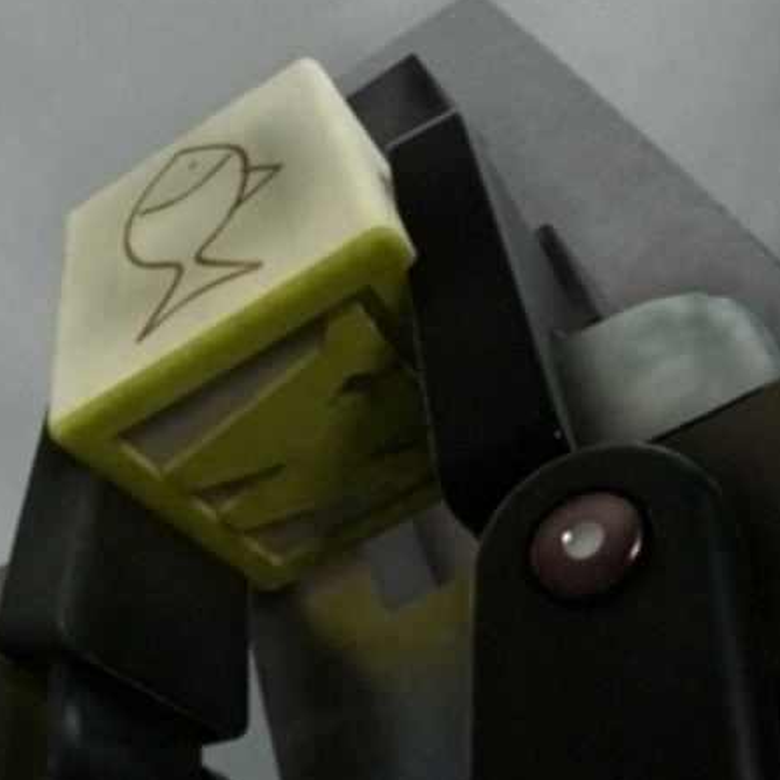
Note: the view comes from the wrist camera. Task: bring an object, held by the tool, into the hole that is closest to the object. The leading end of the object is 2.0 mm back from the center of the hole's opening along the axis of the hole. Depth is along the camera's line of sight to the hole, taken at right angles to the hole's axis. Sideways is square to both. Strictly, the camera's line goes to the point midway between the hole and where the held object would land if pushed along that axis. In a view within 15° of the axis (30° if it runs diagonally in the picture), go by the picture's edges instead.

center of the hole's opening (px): (478, 400)
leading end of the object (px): (366, 412)
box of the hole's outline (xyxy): [309, 221, 703, 615]
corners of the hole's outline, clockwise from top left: (309, 374), (548, 221), (703, 425), (385, 615)
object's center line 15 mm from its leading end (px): (287, 324)
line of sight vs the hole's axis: 40.6°
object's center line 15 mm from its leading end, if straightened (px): (285, 327)
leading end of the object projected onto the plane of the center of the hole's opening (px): (376, 421)

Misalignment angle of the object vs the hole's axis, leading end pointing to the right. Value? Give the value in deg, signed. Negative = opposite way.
-1.2

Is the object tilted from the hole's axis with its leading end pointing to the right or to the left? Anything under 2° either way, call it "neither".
neither

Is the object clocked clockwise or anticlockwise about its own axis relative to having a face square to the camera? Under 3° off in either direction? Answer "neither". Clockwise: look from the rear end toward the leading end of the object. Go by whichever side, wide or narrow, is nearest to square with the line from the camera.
clockwise

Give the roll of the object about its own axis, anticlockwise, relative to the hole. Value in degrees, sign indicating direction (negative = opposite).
-1.1

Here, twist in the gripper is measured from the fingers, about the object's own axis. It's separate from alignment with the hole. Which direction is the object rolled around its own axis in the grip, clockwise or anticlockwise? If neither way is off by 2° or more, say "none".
anticlockwise

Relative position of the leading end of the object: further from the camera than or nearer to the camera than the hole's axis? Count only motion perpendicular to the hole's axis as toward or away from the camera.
further

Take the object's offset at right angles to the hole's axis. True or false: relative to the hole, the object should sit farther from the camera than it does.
False
